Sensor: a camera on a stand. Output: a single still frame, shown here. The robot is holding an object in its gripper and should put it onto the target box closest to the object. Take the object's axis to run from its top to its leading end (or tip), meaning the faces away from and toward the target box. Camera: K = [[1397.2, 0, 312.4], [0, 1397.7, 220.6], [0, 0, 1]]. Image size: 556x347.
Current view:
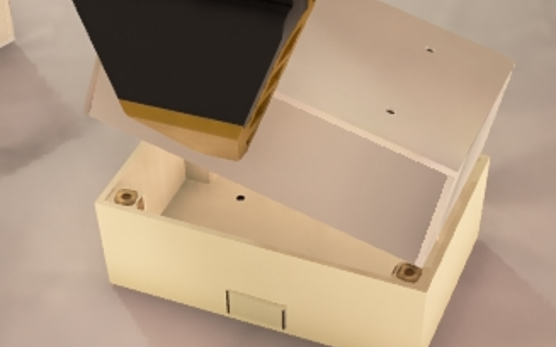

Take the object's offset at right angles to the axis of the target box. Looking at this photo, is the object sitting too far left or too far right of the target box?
It's sitting too far left.
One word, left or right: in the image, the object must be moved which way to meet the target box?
right
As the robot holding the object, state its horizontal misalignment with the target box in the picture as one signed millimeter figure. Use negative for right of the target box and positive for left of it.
+1.2 mm
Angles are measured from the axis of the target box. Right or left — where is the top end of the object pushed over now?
It is pushed over to the right.
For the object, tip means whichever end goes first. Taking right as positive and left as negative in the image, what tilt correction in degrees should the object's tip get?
15°
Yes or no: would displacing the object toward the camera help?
No
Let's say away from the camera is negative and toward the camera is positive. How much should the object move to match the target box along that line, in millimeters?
-3.1 mm
